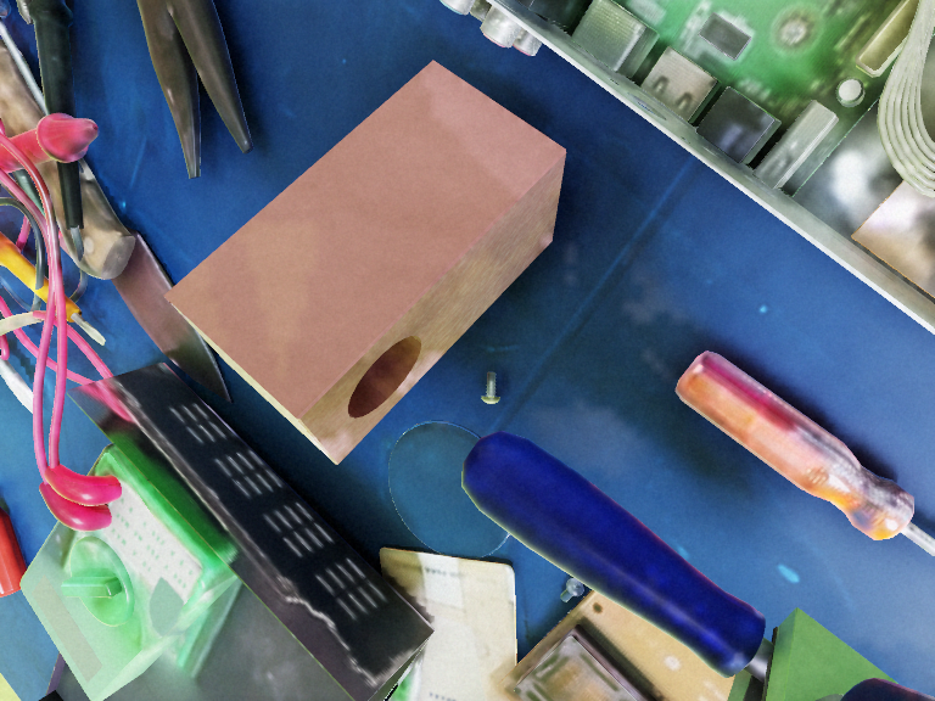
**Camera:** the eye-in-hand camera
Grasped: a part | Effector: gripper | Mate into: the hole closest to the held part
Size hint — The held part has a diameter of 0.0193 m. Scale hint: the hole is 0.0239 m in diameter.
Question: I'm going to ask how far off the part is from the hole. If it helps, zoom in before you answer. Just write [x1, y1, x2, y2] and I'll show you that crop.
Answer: [300, 170, 760, 630]
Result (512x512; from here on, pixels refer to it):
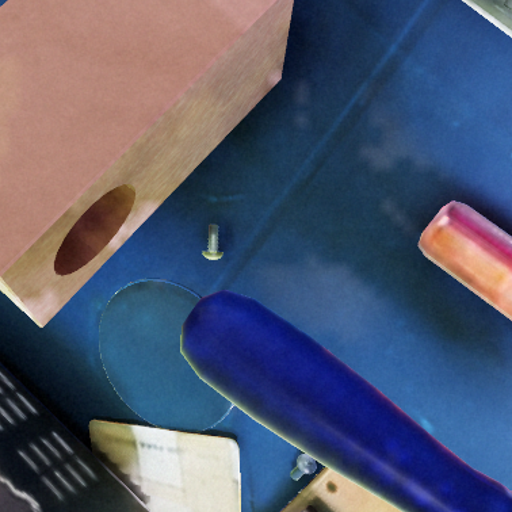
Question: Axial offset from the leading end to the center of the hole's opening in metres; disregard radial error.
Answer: 0.0264 m
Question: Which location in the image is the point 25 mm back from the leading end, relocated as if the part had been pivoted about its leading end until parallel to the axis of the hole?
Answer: (290,397)
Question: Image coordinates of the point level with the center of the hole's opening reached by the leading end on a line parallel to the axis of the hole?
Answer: (96,230)
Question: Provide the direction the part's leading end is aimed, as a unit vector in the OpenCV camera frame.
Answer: [-0.81, -0.57, 0.13]
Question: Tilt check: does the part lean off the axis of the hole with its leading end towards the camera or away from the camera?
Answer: Towards
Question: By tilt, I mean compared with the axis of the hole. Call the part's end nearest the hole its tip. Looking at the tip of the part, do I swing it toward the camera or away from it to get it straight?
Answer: Away
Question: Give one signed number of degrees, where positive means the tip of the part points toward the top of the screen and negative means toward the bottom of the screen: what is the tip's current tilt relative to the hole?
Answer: -5.0
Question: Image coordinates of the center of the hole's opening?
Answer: (96,230)
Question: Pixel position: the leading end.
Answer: (191,312)
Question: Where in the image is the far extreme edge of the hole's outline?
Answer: (109,242)
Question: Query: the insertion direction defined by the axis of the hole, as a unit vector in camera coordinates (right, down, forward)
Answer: [-0.75, -0.61, 0.27]
